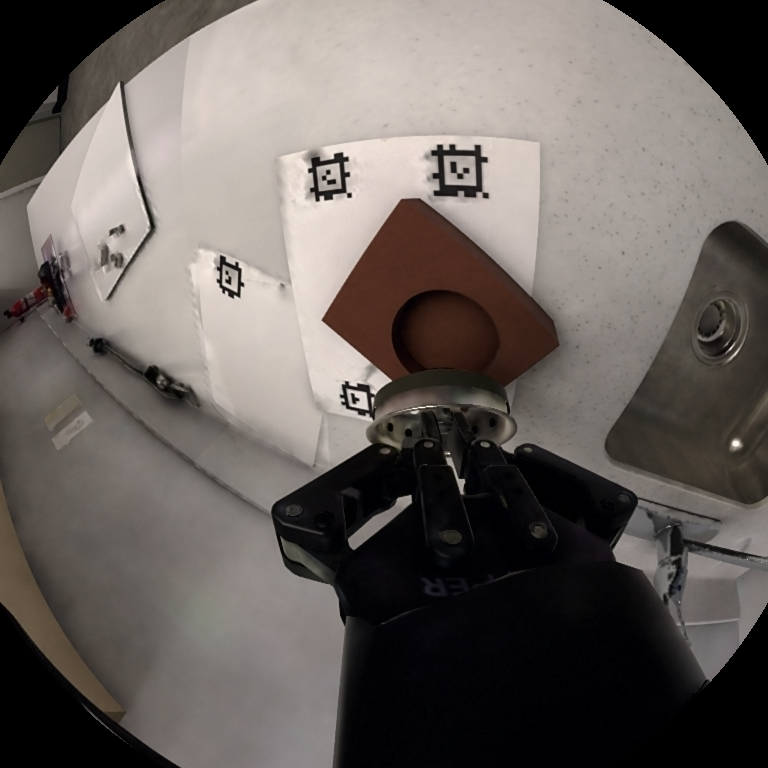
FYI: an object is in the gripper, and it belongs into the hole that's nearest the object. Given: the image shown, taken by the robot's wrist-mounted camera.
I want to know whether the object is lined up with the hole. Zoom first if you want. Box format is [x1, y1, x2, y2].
[370, 250, 590, 470]
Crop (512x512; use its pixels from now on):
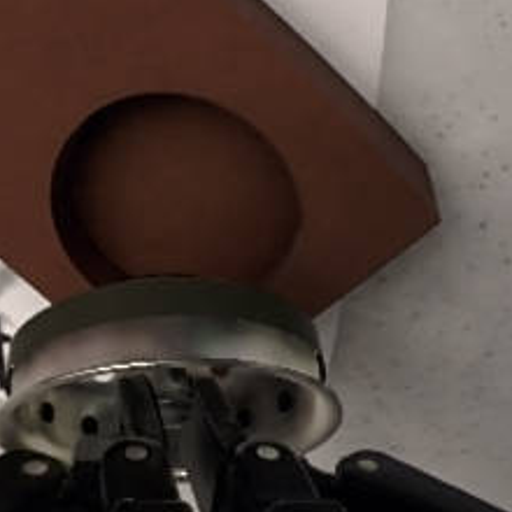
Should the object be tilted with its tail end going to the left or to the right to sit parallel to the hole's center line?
Left
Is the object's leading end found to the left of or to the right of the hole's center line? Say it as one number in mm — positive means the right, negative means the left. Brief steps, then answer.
Leading end at [162, 318], hole at [171, 217]
Gap along the axis ≈ 43.8 mm
Pushed straight in, it lands at [196, 237]
Its miss has a component of 30.9 px to the right
Scale that way ≈ 3.33 px/mm
Offset = 30.9 / 3.33 = 9.3 mm
So: 9.3
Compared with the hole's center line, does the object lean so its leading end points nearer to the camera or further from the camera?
Nearer
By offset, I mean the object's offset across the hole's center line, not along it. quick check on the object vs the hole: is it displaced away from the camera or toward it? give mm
away from the camera, 2.5 mm
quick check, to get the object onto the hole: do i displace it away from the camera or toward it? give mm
toward the camera, 2.5 mm
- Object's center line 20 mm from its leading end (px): [165, 392]
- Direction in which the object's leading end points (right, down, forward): [0.04, -0.87, 0.49]
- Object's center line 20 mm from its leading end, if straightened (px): [141, 366]
